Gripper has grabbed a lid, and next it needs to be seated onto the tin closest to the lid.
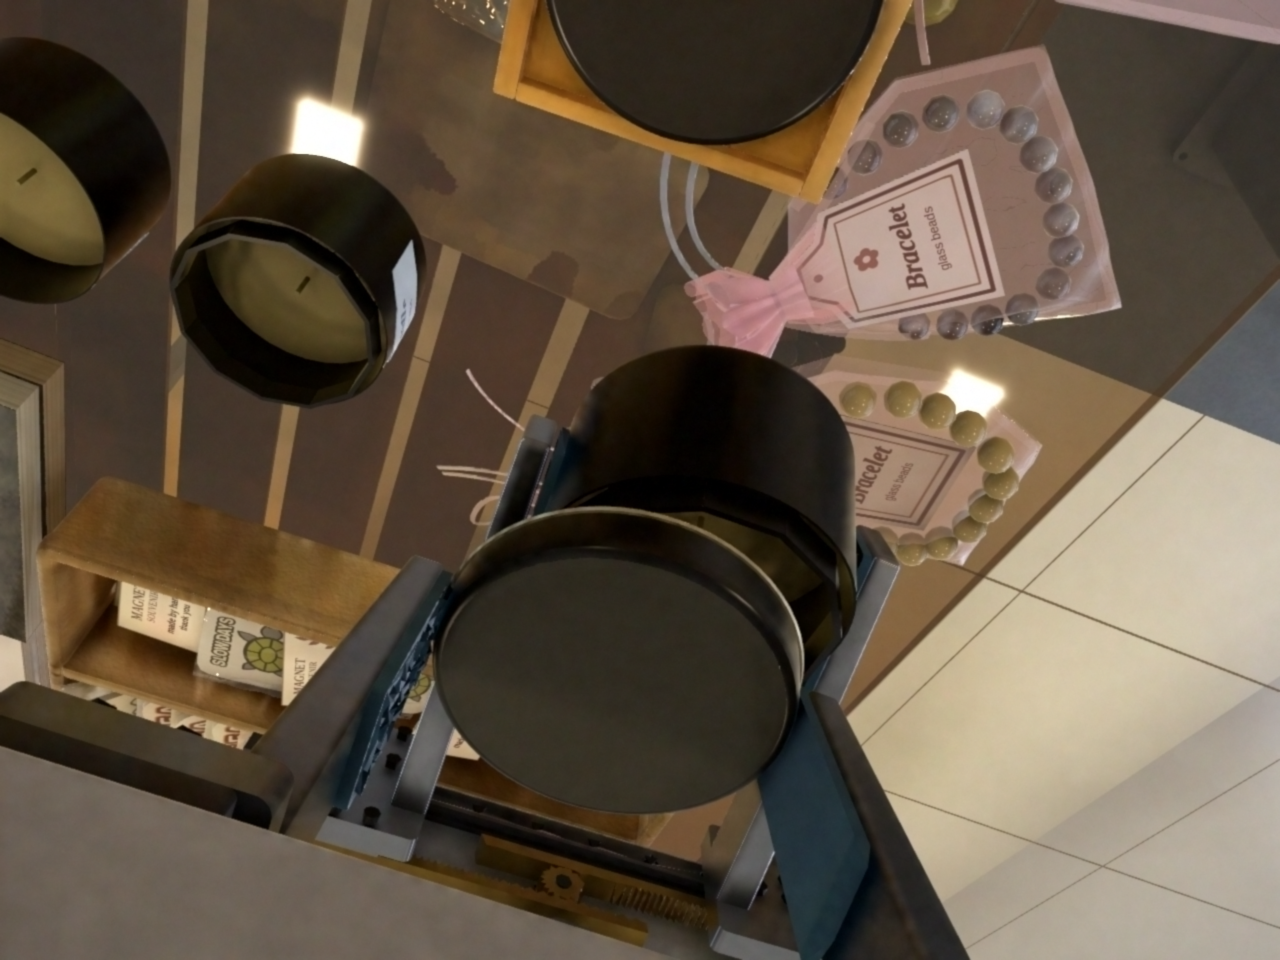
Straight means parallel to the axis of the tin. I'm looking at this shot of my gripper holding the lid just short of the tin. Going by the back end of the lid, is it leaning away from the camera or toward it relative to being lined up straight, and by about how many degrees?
Toward the camera, 10°
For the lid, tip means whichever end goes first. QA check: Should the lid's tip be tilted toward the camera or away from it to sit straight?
The tip should be tilted 10° toward the camera.
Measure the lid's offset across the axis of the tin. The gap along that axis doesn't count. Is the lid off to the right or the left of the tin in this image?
The left
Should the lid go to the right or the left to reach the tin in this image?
The right
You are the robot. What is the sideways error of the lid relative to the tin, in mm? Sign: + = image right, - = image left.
-11.2 mm
